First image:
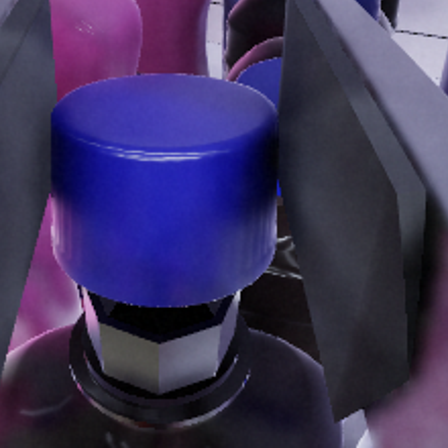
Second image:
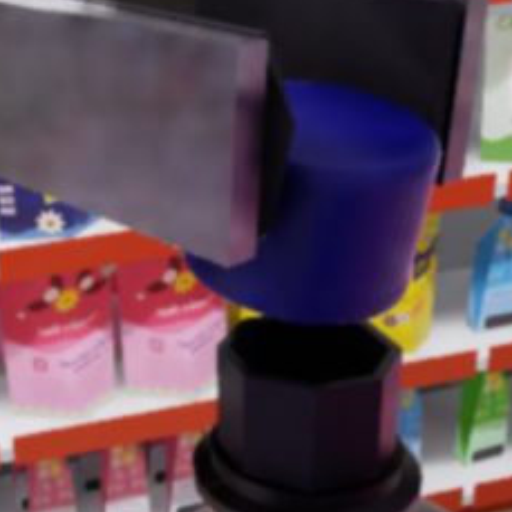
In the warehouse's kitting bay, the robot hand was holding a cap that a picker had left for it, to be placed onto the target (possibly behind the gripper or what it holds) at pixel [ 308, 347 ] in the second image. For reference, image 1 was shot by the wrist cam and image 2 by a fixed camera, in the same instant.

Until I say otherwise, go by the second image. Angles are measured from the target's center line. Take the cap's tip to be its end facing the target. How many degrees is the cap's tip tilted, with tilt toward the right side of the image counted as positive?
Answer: -10°
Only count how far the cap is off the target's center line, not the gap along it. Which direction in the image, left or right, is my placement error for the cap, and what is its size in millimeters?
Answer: Left, 2.5 mm
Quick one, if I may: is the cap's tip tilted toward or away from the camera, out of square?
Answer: Away
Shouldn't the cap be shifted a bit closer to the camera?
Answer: Yes
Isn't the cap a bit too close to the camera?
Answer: No
